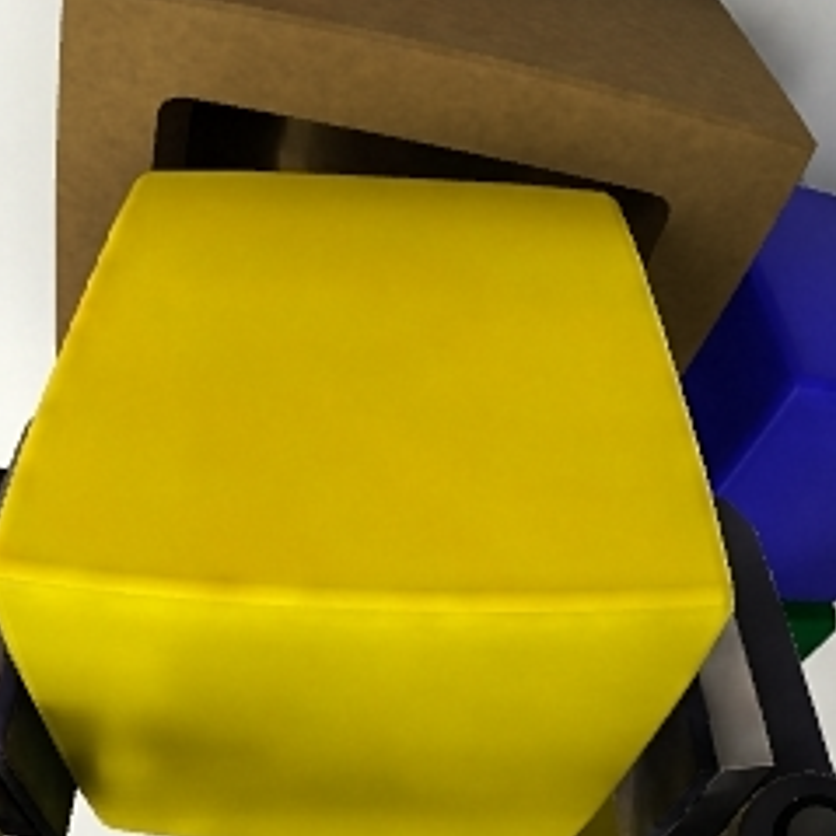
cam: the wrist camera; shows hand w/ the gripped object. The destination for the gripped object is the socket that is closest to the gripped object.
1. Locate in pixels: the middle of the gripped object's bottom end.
(367, 356)

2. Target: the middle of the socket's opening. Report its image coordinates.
(372, 335)

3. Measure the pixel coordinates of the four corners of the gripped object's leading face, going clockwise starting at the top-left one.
(134, 160), (623, 184), (539, 497), (171, 482)

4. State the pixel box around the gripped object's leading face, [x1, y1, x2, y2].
[134, 160, 623, 497]

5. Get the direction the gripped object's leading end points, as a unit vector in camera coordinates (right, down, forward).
[0.04, -0.60, 0.80]

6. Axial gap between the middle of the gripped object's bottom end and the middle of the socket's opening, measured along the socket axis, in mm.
2.7 mm

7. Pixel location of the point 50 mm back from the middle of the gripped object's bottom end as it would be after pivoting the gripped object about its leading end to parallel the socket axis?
(348, 781)

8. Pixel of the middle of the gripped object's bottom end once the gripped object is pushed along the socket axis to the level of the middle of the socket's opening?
(368, 339)

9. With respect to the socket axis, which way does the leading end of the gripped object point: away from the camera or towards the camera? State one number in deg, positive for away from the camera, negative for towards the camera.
3

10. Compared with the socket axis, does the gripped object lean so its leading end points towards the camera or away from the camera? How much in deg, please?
away, 3°

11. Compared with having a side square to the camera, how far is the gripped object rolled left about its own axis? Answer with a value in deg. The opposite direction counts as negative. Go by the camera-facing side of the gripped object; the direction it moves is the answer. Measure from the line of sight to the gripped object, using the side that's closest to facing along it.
-3

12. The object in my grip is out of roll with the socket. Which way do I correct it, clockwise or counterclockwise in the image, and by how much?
Clockwise, by 10°.

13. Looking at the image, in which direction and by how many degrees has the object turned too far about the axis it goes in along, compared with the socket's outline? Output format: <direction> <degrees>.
counterclockwise 10

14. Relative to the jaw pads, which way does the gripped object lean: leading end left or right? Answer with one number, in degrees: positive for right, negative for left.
0
